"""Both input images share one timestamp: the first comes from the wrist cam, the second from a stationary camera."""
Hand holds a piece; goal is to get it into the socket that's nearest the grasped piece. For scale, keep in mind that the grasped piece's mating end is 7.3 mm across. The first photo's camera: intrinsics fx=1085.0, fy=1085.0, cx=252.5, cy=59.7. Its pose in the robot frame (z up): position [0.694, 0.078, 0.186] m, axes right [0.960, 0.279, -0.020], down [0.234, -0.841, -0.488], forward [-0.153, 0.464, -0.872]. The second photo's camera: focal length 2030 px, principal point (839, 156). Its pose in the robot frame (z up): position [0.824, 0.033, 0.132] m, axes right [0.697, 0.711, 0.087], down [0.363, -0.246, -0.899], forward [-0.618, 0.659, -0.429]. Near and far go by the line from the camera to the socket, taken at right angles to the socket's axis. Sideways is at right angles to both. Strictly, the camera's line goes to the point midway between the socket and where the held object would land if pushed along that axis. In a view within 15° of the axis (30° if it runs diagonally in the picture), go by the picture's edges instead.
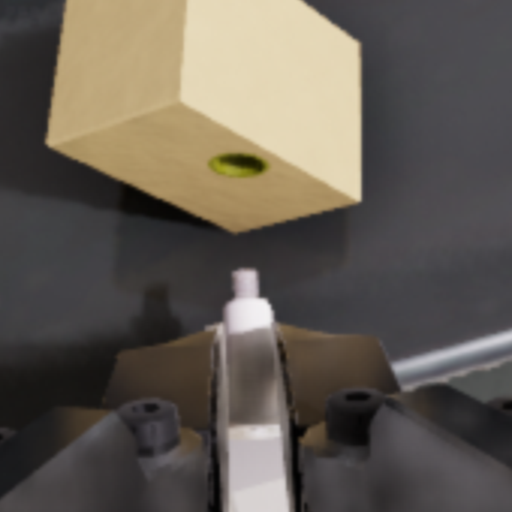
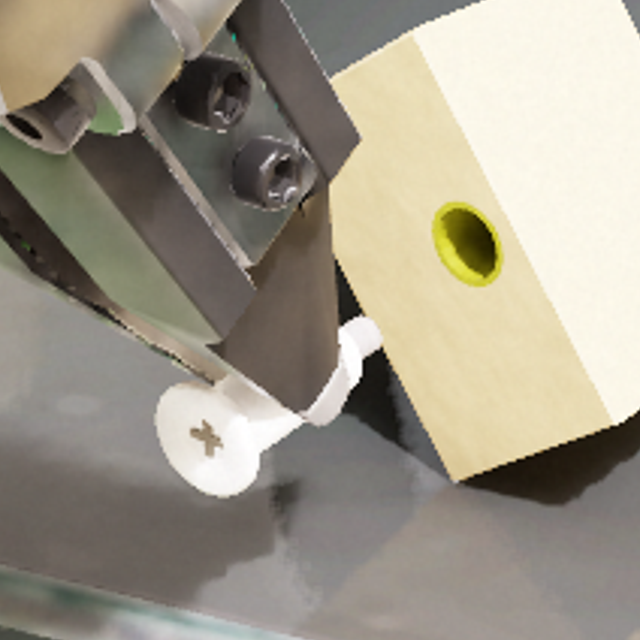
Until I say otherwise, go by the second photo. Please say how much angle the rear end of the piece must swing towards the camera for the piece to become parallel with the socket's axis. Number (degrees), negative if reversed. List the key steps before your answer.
If it were straight, the piece would be seen about 52° from end-on
It's seen about 47° from end-on
Its rear end leans 52 - 47 = 5° closer to the camera, so its leading end points farther from the camera
Answer: -5

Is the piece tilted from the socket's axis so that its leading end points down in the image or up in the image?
Up
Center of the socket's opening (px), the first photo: (238, 165)
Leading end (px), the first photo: (244, 271)
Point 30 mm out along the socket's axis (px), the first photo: (229, 358)
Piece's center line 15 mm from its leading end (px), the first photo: (250, 371)
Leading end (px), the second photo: (368, 331)
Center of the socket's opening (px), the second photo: (467, 244)
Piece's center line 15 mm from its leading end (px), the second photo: (265, 400)
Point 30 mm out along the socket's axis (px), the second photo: (251, 361)
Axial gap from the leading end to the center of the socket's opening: 16.3 mm
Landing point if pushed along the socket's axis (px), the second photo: (478, 270)
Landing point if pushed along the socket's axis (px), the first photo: (248, 172)

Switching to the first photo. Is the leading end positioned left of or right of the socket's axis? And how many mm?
1.6 mm right

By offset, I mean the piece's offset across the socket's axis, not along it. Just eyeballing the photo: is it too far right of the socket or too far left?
It's too far right.
